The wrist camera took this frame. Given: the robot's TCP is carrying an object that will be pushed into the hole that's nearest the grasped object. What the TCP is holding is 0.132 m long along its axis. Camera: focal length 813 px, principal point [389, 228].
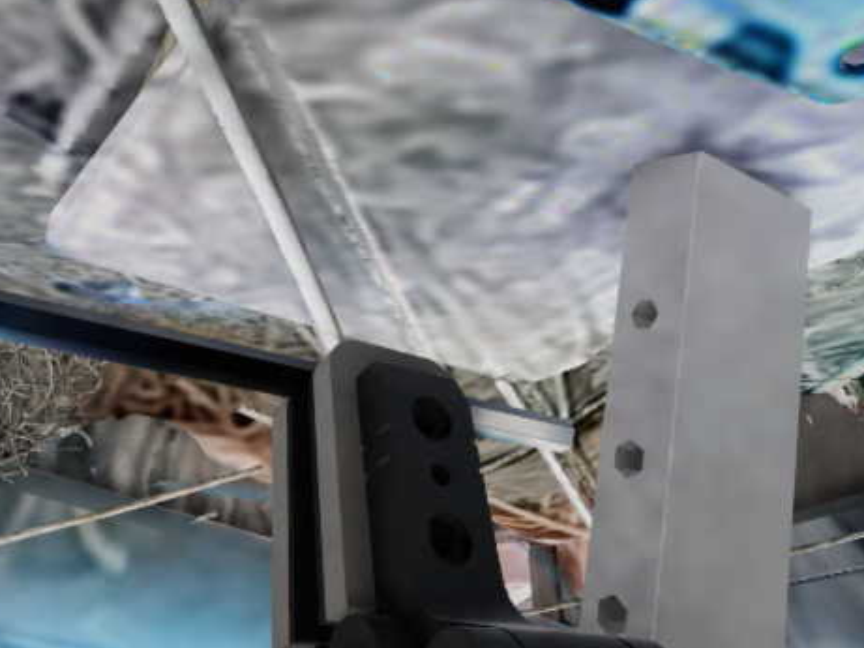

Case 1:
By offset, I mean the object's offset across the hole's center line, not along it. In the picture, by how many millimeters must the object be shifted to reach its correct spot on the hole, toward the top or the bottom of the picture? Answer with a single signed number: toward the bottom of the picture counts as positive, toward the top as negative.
+2 mm
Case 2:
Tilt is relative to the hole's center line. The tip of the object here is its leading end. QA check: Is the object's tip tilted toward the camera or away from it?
The tip is tilted 4° toward the camera.
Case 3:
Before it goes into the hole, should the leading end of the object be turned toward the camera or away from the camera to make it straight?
away
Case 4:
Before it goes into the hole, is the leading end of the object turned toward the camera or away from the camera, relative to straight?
toward
